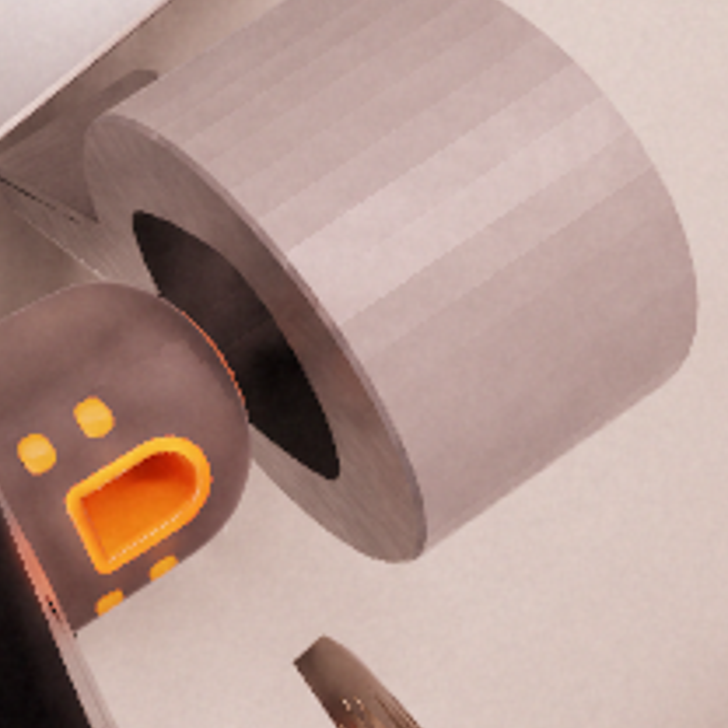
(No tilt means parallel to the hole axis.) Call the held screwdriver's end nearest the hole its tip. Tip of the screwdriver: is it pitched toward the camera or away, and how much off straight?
Away, 7°

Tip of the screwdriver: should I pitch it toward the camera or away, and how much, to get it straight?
Toward, 7°

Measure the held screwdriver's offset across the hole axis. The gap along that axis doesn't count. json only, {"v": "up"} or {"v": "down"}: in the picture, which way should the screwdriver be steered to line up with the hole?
{"v": "up"}

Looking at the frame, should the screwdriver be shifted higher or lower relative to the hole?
Higher

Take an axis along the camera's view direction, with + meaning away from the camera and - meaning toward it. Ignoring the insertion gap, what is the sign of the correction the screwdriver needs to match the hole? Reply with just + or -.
+
